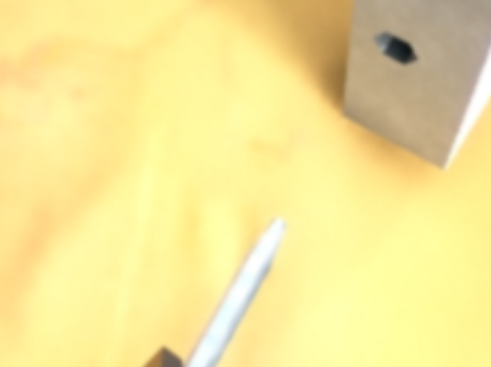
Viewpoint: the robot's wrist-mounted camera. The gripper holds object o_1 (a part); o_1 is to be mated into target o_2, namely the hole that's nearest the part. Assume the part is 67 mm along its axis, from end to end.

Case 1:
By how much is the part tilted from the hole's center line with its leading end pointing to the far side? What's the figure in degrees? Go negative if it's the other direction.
11
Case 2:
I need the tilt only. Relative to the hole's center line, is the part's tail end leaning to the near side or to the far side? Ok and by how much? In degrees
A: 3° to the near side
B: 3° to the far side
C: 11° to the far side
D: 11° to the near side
D
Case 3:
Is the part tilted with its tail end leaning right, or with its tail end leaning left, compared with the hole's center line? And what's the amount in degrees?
3° right
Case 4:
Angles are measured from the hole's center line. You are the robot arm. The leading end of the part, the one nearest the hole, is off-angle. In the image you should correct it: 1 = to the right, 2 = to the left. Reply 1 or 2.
1
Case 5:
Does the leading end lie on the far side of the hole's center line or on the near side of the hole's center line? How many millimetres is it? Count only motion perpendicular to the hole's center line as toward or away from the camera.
7.3 mm to the far side
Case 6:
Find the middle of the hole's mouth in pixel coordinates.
(395, 48)
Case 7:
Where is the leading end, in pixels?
(279, 221)
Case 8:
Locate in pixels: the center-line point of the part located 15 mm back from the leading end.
(236, 299)
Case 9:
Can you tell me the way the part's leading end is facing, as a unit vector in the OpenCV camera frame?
[0.49, -0.77, 0.41]
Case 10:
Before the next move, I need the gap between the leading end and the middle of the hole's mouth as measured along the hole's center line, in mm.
32.7
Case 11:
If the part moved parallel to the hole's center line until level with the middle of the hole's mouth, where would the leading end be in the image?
(382, 62)
